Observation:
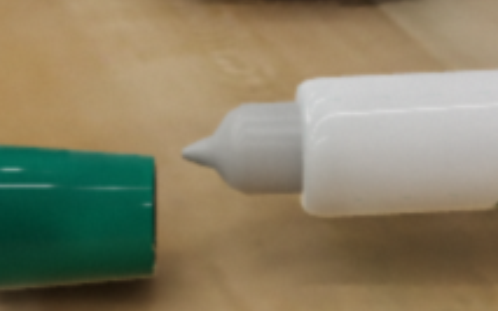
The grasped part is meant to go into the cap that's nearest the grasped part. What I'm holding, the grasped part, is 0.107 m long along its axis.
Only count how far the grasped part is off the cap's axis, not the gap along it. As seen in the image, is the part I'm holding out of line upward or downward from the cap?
upward
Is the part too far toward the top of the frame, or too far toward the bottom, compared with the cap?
Too far toward the top
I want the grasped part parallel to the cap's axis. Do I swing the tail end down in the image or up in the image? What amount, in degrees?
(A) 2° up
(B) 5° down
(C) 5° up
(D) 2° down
D
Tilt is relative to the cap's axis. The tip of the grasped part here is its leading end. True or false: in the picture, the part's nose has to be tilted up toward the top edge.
True
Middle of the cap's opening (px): (154, 215)
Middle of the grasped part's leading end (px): (181, 153)
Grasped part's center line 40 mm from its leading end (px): (494, 138)
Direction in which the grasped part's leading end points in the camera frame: [-1.00, 0.05, -0.03]
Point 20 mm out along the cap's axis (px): (314, 214)
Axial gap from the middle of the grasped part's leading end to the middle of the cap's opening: 3.4 mm
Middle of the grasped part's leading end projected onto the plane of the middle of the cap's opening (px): (155, 153)
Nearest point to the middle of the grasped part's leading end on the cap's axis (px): (181, 215)
